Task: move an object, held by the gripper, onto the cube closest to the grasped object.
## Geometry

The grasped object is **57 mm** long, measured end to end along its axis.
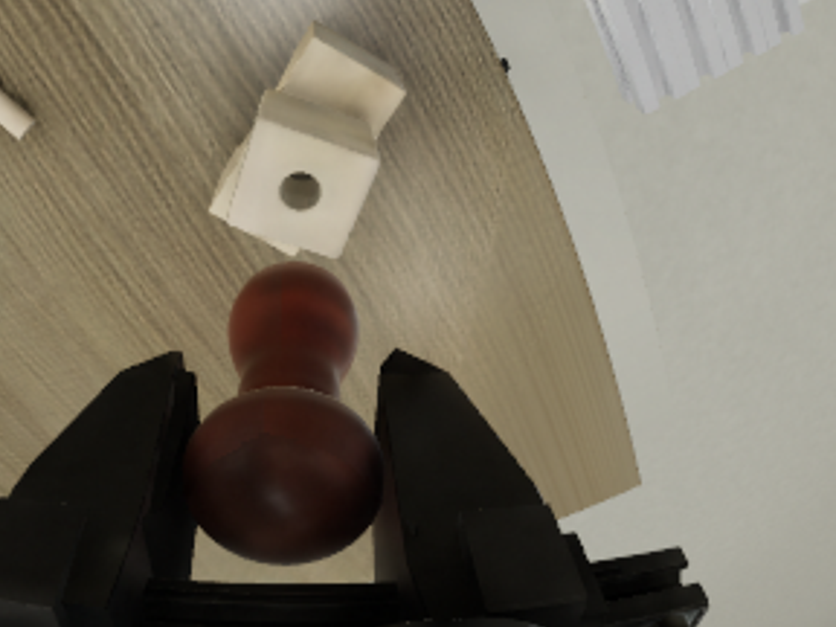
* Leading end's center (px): [294, 314]
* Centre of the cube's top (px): [300, 193]
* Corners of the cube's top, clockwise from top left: [257, 117], [383, 161], [338, 262], [221, 224]
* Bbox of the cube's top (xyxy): [221, 117, 383, 262]
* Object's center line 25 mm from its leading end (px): [289, 387]
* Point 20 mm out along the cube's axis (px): [297, 233]
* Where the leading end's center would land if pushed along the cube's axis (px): [299, 234]
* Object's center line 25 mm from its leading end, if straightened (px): [288, 400]
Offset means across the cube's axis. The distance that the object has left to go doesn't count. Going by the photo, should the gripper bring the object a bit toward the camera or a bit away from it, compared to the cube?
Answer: A bit toward the camera, 10.9 mm.
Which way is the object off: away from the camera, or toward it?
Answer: away
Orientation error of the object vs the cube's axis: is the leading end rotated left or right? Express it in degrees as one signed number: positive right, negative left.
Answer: 0
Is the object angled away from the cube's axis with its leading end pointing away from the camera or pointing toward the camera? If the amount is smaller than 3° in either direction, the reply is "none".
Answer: Away
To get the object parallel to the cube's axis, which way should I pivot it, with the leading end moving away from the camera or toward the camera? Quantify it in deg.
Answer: Toward, 6°
